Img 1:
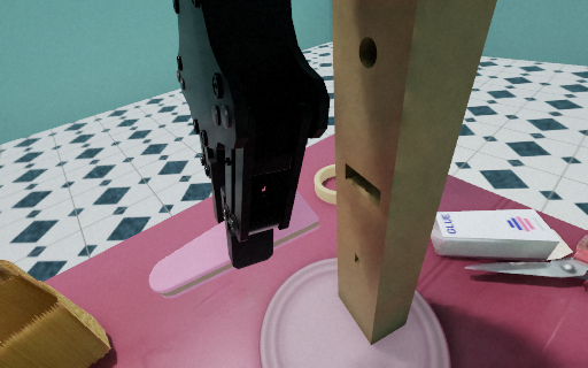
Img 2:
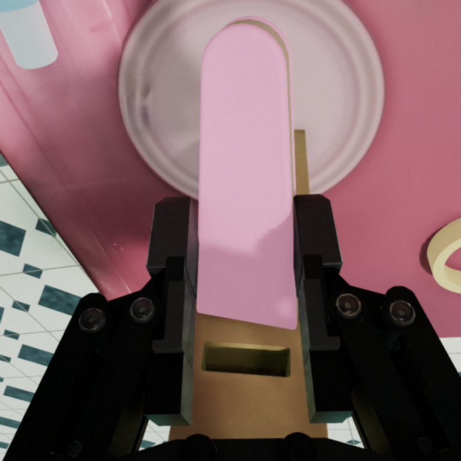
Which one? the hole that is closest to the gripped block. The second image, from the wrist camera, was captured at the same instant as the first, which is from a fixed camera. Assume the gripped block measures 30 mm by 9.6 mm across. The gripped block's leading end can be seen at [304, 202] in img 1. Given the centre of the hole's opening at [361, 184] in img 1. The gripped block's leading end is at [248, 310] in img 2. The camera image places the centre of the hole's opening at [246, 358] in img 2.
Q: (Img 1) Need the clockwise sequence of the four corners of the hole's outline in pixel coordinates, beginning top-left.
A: [345, 162], [381, 191], [379, 208], [345, 178]
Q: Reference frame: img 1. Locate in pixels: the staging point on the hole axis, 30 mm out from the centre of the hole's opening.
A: [314, 203]
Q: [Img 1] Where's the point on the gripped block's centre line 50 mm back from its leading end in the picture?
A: [215, 251]
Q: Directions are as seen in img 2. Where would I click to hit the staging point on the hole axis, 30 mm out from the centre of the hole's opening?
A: [248, 312]
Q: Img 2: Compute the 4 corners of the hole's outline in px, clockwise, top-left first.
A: [204, 340], [290, 347], [290, 377], [200, 370]
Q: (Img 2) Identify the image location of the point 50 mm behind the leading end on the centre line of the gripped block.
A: [249, 164]
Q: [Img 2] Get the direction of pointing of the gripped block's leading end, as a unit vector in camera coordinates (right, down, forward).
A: [0.02, 0.79, 0.61]
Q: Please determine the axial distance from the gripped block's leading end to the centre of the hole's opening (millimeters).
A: 36 mm
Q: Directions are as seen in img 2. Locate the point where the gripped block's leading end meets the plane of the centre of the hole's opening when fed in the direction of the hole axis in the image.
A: [245, 366]
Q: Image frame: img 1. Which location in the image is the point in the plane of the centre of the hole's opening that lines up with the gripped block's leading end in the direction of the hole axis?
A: [361, 179]
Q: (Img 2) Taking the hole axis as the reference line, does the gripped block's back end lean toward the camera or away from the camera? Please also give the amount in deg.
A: Away, 8°
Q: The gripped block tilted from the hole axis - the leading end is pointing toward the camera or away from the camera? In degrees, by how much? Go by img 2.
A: Toward, 8°
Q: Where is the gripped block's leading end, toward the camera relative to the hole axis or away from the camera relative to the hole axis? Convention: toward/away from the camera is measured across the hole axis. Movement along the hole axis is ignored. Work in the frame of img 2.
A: Toward
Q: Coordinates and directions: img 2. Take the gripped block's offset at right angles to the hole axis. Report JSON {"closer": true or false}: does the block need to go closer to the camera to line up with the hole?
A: {"closer": false}
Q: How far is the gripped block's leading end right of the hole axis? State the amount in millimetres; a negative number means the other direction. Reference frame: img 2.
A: 0
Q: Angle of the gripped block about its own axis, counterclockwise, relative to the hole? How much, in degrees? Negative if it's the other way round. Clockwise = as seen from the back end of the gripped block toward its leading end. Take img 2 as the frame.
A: -10
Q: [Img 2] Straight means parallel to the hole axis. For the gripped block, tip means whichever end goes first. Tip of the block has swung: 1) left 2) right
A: 2
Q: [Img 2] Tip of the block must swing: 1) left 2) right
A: 1
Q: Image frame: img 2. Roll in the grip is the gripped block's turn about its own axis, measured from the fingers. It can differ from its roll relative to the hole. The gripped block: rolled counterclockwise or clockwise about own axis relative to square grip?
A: Clockwise
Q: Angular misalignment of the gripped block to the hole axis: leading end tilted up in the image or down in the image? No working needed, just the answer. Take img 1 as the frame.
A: Up
